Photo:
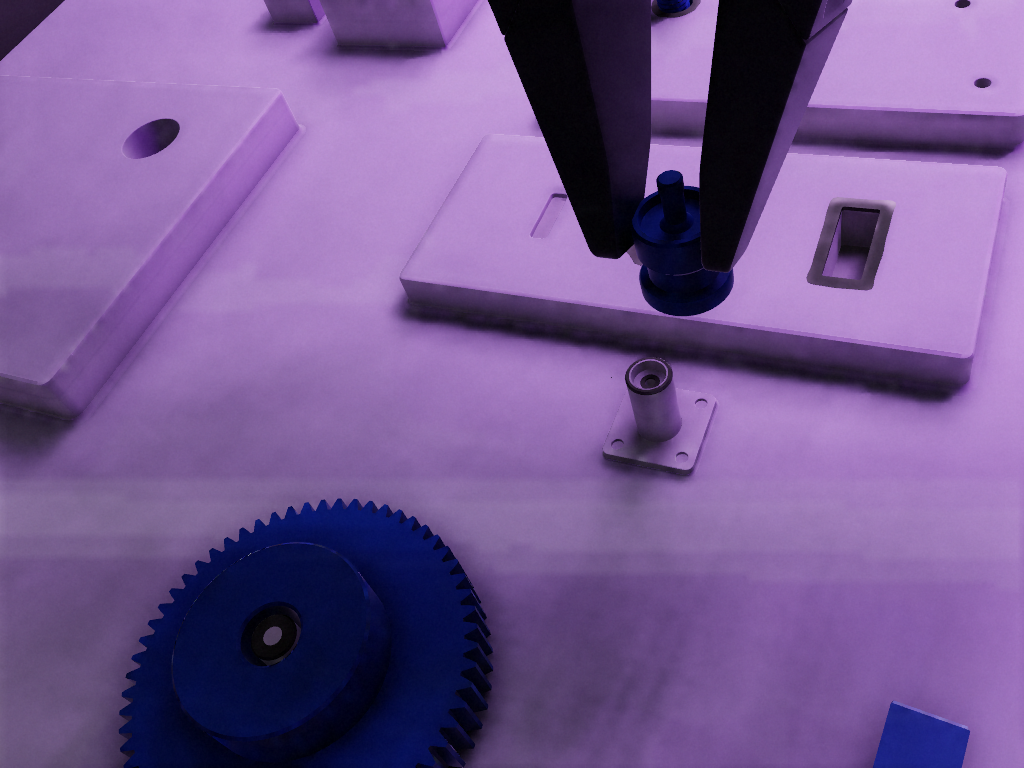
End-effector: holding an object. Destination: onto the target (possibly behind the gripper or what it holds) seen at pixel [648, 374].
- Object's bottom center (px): (687, 284)
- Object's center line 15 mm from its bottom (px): (675, 214)
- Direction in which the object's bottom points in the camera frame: [0.25, 0.62, 0.74]
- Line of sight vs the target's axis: 39°
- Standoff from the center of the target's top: 19 mm
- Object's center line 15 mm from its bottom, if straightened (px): (676, 215)
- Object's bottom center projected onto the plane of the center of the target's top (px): (699, 361)

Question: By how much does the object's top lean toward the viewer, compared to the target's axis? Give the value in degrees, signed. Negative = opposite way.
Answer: -1

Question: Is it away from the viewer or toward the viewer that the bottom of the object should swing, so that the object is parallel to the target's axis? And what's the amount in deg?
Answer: 1° away

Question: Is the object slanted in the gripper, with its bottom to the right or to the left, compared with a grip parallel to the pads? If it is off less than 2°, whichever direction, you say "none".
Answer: none

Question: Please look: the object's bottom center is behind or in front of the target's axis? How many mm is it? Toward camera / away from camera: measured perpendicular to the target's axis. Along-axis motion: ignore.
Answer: 1 mm behind

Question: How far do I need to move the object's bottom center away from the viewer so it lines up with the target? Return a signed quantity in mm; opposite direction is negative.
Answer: -1

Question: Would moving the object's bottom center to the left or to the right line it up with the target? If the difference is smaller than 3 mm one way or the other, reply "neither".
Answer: Left

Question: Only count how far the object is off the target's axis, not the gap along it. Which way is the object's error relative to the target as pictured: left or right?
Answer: Right
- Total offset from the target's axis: 9 mm
